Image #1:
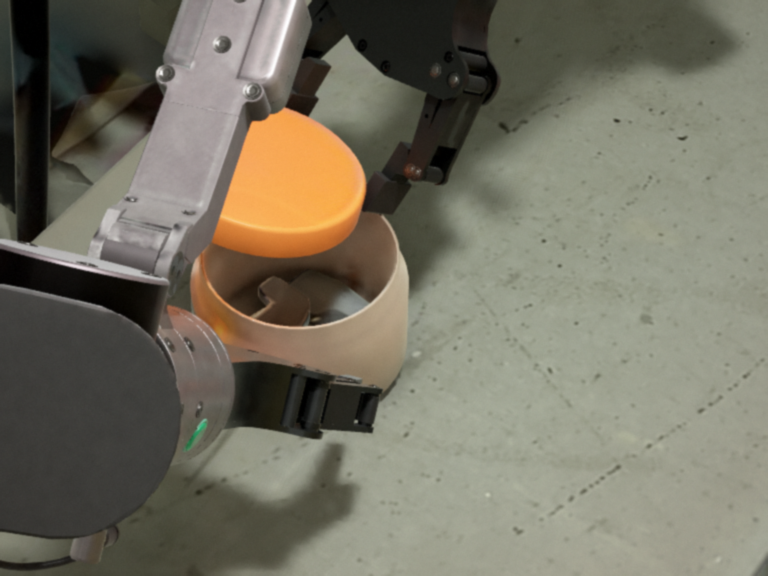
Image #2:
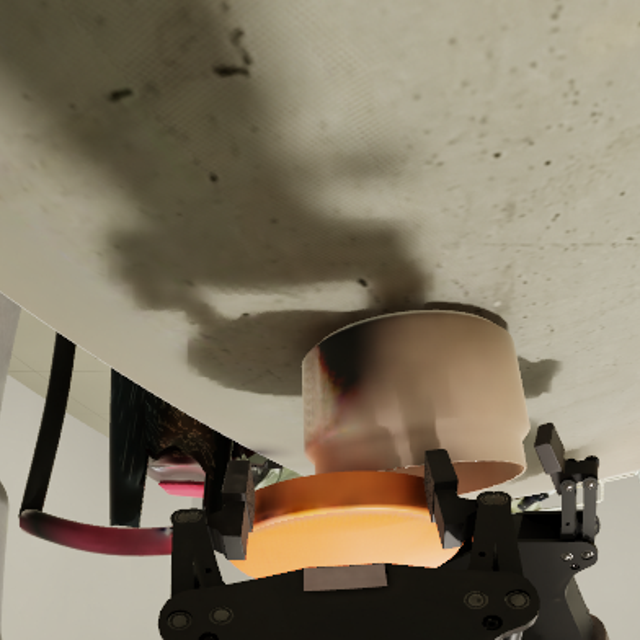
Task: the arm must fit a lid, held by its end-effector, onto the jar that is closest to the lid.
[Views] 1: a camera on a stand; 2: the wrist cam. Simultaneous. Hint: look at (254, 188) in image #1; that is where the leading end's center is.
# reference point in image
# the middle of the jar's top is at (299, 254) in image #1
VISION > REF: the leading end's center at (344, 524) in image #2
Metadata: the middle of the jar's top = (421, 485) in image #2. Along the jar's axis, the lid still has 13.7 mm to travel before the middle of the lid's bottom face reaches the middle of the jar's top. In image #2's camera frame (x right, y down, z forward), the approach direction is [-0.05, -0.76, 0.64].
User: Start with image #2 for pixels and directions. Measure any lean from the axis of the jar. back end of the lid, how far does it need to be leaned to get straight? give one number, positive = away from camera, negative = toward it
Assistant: +16.3°

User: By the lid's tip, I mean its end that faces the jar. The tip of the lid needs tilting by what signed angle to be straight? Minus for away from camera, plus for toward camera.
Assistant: +16.3°

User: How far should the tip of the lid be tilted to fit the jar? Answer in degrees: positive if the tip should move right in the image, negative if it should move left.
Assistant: +2.1°

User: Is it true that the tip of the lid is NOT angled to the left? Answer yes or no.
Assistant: no

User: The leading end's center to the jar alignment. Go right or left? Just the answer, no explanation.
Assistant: Right
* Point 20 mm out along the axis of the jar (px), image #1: (298, 221)
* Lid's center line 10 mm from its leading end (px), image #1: (259, 169)
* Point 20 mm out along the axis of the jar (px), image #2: (426, 533)
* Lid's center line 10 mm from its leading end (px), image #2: (345, 547)
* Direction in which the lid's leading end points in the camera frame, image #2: [-0.06, -0.55, 0.83]
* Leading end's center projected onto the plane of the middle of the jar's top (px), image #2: (342, 491)
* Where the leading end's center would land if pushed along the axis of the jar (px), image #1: (255, 211)

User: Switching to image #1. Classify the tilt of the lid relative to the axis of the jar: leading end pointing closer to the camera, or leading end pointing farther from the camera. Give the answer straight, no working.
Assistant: Closer

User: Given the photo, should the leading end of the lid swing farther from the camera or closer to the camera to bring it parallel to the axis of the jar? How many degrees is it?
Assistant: Farther, 8.8 deg

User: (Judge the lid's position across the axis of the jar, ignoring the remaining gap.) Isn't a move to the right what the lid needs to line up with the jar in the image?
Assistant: Yes

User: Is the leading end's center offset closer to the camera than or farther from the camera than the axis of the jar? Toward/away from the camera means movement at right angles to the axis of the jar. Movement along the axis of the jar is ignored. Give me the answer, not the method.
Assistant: Farther

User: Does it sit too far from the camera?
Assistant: Yes.
